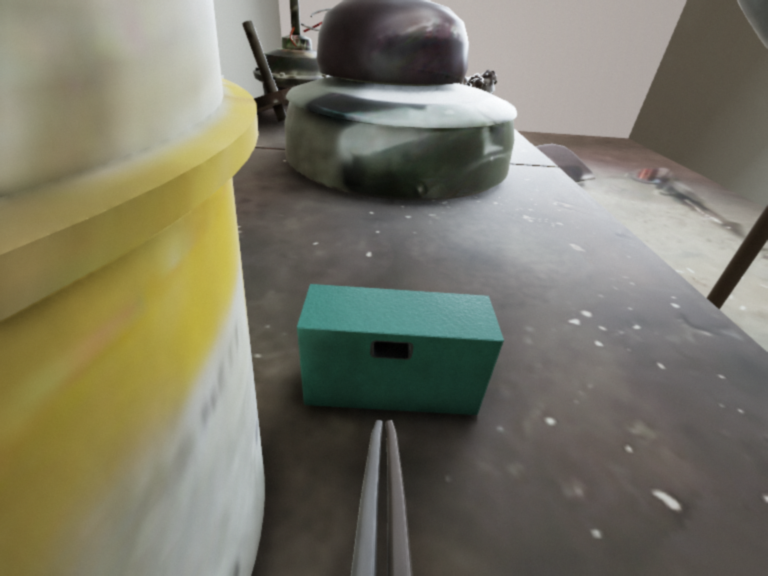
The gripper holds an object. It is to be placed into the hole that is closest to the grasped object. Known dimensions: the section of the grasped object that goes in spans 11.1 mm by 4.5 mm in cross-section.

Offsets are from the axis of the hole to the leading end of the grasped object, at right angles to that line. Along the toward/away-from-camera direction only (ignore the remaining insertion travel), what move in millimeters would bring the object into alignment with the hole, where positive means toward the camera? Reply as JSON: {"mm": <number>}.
{"mm": -1}
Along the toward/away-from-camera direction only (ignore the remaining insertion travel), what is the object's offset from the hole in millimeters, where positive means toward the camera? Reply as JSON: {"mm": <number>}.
{"mm": 1}
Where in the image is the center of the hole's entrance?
(391, 350)
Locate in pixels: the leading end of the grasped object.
(384, 421)
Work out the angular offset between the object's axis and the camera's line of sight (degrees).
57°
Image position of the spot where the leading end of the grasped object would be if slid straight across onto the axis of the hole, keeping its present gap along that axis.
(391, 424)
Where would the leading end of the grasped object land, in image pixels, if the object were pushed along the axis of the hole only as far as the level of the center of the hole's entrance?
(385, 347)
